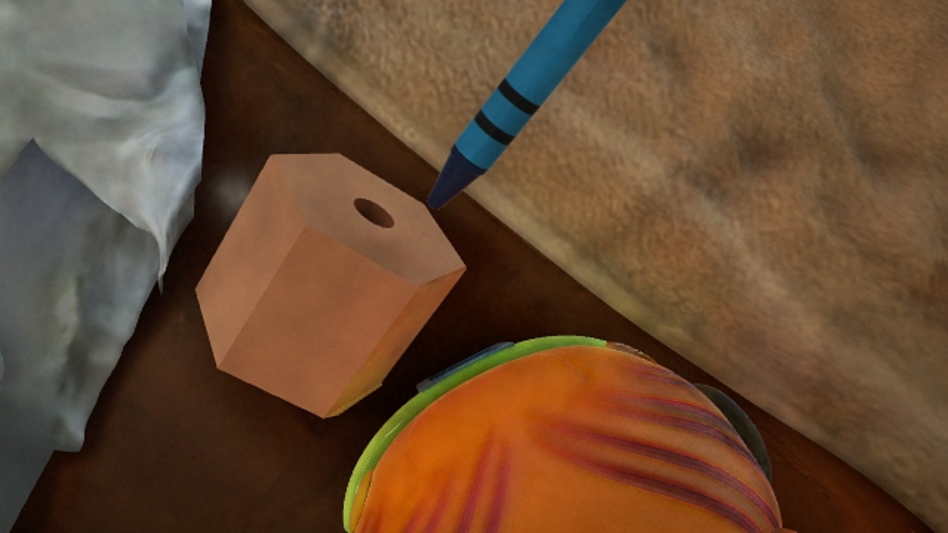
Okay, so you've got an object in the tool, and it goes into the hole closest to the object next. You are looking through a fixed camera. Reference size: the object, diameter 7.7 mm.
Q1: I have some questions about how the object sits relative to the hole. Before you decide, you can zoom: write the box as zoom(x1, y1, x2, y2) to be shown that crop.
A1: zoom(270, 0, 590, 320)
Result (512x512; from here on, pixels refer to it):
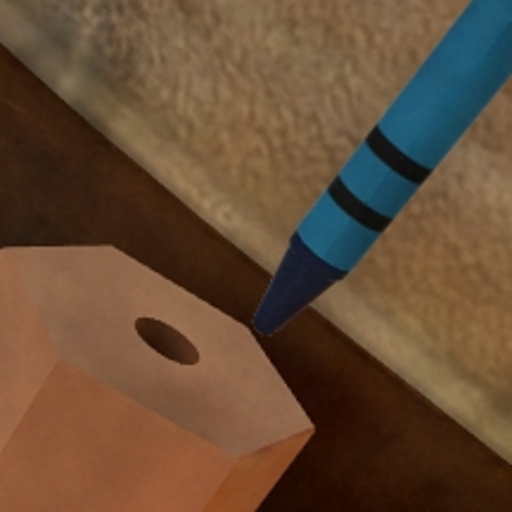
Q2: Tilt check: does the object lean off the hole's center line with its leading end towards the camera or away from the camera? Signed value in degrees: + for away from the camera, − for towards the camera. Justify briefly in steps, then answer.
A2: If it were straight, the object would be seen about 70° from end-on
It's seen about 67° from end-on
Its back end leans 70 - 67 = 3° towards the camera, so its leading end points away from the camera
So: 3
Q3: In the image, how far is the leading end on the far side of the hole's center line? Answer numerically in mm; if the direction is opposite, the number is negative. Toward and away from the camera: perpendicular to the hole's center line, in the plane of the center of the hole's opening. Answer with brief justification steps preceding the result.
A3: Leading end at [259, 330], hole at [167, 340]
Gap along the axis ≈ 9.0 mm
Pushed straight in, it lands at [218, 390]
Its miss has a component of 12.6 px towards the camera
Scale that way ≈ 3.33 px/mm
Offset = 12.6 / 3.33 = 3.8 mm
So: -3.8
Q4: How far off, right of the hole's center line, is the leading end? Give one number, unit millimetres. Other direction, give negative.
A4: 8.1
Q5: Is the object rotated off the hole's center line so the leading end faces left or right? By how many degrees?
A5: Left, 3 degrees
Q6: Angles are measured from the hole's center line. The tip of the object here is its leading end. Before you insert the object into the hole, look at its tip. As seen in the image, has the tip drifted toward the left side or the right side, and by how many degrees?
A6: The left side, 3 degrees
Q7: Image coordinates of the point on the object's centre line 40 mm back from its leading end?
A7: [492, 36]
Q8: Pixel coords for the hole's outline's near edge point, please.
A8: [158, 352]
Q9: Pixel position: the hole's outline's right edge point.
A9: [199, 362]
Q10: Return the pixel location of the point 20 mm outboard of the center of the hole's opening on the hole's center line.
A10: [257, 203]
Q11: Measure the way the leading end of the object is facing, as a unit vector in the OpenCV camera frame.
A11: [-0.60, 0.68, 0.42]
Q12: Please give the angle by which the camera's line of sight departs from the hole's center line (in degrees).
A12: 67 degrees
